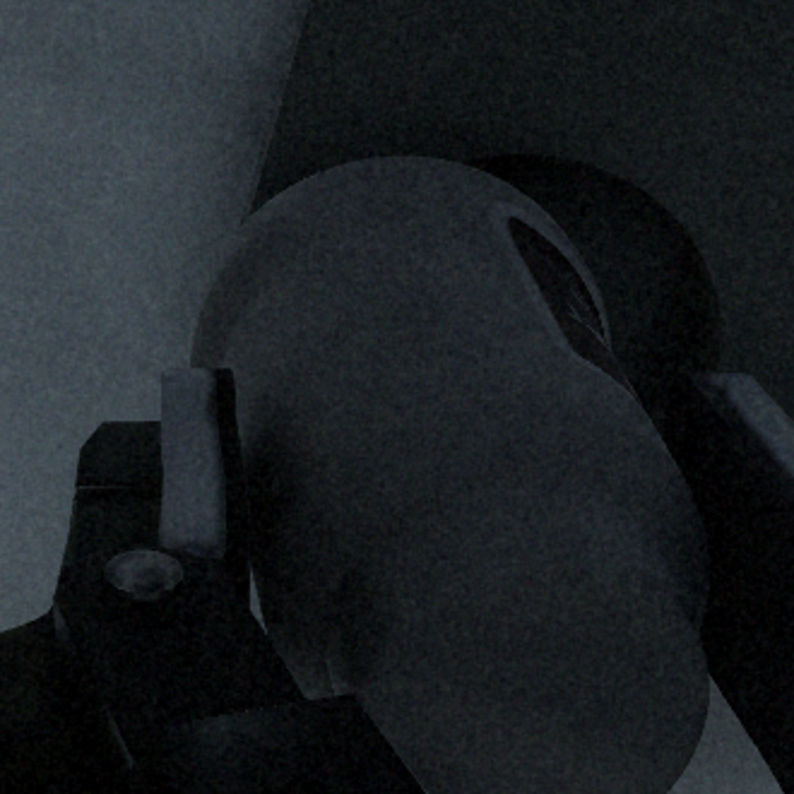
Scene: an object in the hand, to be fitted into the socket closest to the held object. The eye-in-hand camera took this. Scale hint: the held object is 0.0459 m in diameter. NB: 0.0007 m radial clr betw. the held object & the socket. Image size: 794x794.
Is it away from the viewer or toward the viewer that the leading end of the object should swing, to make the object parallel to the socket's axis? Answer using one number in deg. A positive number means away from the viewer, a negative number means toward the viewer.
-1
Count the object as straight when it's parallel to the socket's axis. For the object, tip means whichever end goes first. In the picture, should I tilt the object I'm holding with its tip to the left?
No
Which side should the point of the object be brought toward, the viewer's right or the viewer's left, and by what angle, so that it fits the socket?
The viewer's right, 7°
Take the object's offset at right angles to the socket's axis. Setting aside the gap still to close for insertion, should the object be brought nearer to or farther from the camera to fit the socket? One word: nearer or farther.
farther
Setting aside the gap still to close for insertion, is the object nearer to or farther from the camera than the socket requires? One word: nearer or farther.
nearer
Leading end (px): x=390, y=350
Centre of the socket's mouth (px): x=514, y=344
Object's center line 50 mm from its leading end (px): x=471, y=572
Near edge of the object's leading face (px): x=367, y=154
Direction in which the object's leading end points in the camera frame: [0.00, -0.30, 0.95]
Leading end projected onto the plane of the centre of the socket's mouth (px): x=389, y=304
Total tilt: 8°
